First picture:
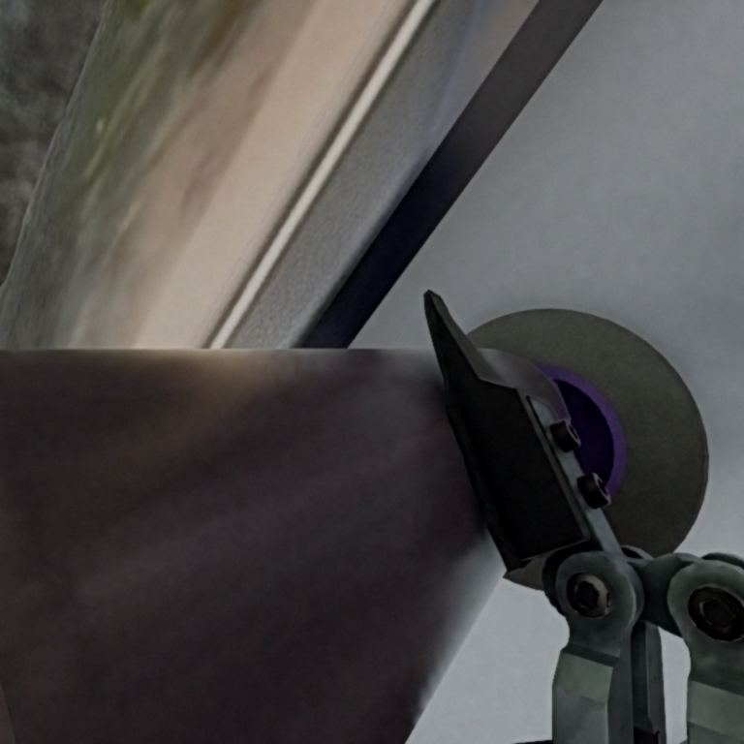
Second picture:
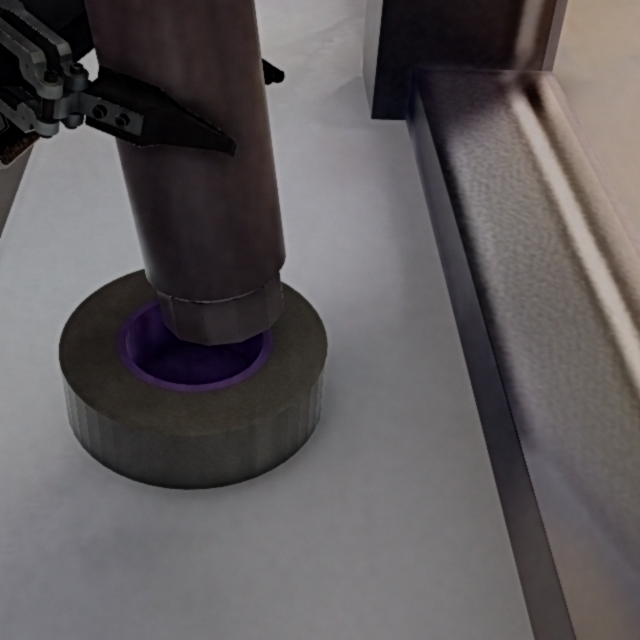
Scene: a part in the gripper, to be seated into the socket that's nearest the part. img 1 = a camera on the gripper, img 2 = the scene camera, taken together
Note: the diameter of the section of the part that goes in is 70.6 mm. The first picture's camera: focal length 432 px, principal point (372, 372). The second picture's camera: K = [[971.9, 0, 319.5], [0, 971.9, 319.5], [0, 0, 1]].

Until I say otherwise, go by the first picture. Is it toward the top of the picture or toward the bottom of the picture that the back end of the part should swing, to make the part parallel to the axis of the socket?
up

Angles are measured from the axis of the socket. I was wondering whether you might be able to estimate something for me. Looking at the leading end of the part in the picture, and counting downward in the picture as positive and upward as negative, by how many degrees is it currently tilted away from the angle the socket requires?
-8°

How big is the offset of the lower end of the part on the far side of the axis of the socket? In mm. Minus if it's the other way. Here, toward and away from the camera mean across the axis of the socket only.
8

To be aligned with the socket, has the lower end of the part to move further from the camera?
no

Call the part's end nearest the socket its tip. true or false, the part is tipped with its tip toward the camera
false

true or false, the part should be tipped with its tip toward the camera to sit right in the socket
true

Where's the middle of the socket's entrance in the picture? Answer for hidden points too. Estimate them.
(533, 445)

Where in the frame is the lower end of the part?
(499, 421)

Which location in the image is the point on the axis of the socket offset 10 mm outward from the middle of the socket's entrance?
(527, 446)

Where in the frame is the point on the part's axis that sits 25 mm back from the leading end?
(483, 429)

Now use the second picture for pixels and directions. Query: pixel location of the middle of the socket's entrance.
(195, 338)

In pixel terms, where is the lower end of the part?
(224, 308)

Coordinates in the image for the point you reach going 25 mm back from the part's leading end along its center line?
(217, 268)

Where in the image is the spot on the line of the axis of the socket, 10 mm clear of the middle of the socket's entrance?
(194, 324)

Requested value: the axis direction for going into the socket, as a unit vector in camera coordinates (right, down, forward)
[-0.06, 0.77, 0.63]

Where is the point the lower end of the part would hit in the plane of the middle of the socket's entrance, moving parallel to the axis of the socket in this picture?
(224, 341)

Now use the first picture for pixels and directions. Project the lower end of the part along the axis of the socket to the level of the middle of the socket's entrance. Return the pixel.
(513, 420)
